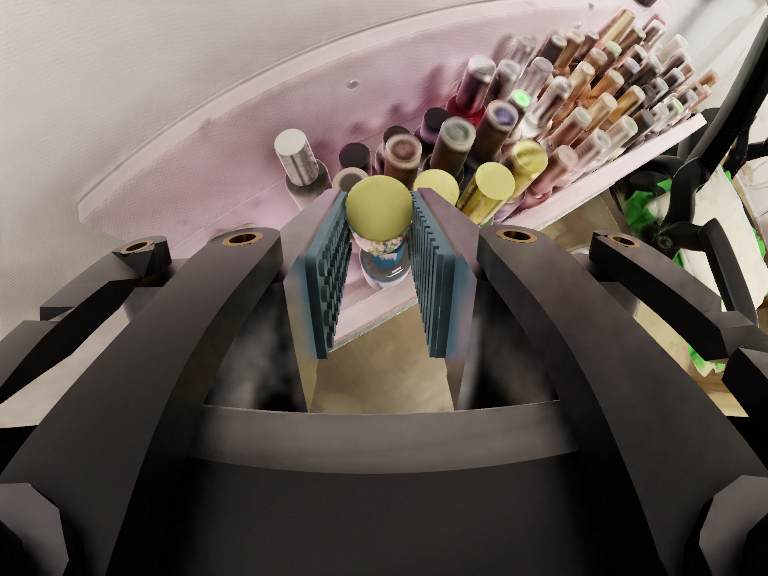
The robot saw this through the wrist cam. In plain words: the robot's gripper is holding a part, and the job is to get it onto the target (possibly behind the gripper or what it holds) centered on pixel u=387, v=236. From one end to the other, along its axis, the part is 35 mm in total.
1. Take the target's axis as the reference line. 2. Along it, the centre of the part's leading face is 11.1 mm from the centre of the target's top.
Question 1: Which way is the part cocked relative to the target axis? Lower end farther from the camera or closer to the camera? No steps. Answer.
farther

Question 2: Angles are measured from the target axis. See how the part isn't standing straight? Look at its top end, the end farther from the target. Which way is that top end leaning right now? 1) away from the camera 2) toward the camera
2

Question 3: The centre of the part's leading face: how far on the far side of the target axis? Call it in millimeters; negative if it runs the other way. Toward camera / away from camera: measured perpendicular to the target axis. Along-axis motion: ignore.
0.1

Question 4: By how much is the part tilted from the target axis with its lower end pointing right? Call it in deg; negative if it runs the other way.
-0.7

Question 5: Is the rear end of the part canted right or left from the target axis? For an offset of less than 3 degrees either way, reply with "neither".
neither

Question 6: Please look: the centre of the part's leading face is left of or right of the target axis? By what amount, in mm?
3.6 mm left

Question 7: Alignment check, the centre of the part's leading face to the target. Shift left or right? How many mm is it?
3.6 mm right

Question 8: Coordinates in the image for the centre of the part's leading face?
(379, 228)

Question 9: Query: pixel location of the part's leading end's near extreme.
(378, 254)

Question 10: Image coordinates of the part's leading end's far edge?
(380, 202)

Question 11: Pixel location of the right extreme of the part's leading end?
(405, 229)

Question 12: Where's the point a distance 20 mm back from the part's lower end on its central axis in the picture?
(379, 217)

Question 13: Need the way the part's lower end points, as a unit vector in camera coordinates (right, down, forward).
[-0.02, 0.00, 1.00]

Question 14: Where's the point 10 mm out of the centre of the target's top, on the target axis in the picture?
(388, 229)

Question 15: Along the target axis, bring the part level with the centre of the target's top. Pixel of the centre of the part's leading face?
(379, 236)

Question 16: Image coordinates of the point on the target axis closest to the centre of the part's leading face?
(388, 228)
